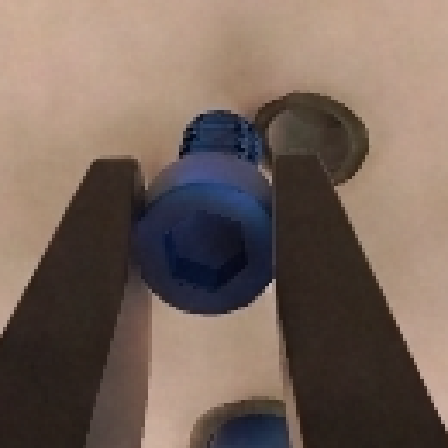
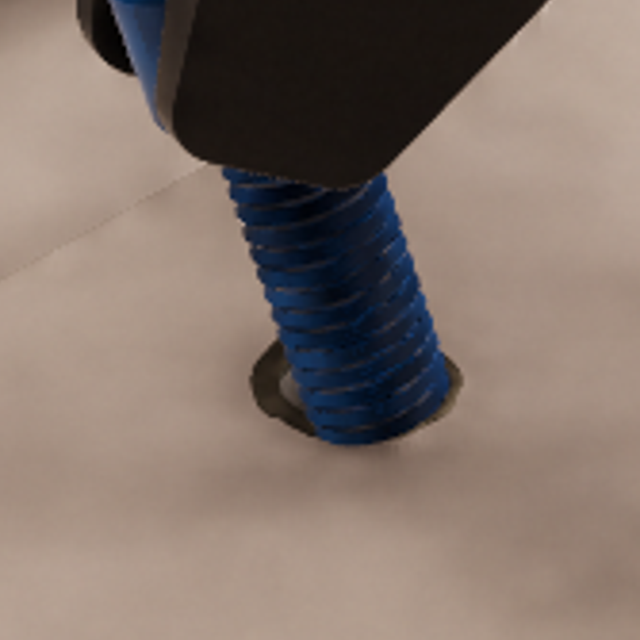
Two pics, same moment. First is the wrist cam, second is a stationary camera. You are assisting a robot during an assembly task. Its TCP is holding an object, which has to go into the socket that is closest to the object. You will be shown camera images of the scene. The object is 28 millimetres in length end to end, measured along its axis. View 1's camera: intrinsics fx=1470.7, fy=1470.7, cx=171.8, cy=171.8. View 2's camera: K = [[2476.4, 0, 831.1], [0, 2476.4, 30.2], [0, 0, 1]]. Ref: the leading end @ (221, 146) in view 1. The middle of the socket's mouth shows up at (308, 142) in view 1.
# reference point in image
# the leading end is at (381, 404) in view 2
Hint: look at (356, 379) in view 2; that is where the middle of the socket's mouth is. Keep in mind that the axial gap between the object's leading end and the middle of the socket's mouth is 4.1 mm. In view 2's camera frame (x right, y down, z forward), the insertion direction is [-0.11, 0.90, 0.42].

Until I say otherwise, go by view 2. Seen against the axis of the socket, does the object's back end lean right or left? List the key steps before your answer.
Leading end at (381, 404)
10 mm back along its center line: (328, 250)
If it were straight, that would be at (387, 250)
The difference has a component of 59.0 px left
At about 18.71 px/mm, that's 59.0 / 18.71 = 3.2 mm
Its back end leans asin(3.2 / 10) = 19° that way, so its leading end points right
So: Left

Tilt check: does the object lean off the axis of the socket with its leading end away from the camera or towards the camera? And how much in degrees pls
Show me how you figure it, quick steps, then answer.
If it were straight, the object would be seen about 56° from end-on
It's seen about 61° from end-on
Its back end leans 61 - 56 = 5° away from the camera, so its leading end points towards the camera
So: Towards, 5 deg

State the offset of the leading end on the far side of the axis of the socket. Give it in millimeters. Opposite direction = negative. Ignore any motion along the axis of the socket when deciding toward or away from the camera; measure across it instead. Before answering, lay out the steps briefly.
View 2: leading end at (381, 404), socket at (356, 379)
View 1: leading end at (221, 146), socket at (308, 142)
Let g be the gap along the axis, d the offset away from view 2's camera, and s the offset to the right in view 2
s ≈ 1.5 mm
In view 2 it looks -1.3 mm out along the axis: 0.83 g + 0.55 d = -1.3
In view 1 it looks -8.6 mm across the axis (right is positive): 0.99 d - 0.1 s = -8.6
Solving: g = 4.1 mm, d = -8.5 mm
So: -8.5

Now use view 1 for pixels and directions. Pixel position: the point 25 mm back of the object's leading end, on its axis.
(209, 236)

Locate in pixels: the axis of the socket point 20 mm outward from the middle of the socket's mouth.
(275, 260)

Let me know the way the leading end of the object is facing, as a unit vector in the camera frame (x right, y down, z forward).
[0.07, -0.33, 0.94]

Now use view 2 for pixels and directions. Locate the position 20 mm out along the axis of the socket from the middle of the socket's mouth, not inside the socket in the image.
(367, 81)

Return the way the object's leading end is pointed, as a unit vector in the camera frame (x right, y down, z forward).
[0.21, 0.89, 0.40]

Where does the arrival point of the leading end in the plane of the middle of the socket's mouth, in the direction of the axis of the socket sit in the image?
(378, 463)

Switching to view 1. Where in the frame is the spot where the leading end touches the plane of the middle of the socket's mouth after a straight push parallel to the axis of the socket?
(229, 124)

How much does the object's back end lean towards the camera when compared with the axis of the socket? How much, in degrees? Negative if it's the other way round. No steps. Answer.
18

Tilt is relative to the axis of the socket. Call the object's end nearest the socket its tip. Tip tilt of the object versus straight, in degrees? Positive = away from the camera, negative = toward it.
+18°

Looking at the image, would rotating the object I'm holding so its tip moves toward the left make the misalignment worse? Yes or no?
Yes

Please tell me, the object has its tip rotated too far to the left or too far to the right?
Too far to the left.
